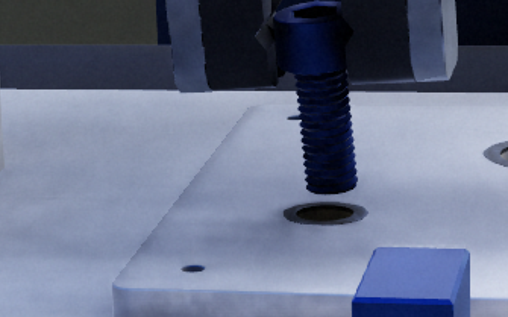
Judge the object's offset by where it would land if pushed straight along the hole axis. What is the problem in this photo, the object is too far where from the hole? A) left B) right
B

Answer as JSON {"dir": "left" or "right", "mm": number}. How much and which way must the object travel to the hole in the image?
{"dir": "left", "mm": 1}

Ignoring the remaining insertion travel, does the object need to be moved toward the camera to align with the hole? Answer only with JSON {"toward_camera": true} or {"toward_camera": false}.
{"toward_camera": true}

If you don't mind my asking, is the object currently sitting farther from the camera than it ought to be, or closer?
farther

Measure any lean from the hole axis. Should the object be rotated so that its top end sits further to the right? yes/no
yes

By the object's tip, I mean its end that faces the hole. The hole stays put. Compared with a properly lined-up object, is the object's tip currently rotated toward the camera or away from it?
The tip is rotated 4° away from the camera.

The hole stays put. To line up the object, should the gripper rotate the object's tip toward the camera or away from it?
Rotate the tip 4° toward the camera.

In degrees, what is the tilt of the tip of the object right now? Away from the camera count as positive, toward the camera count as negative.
+4°
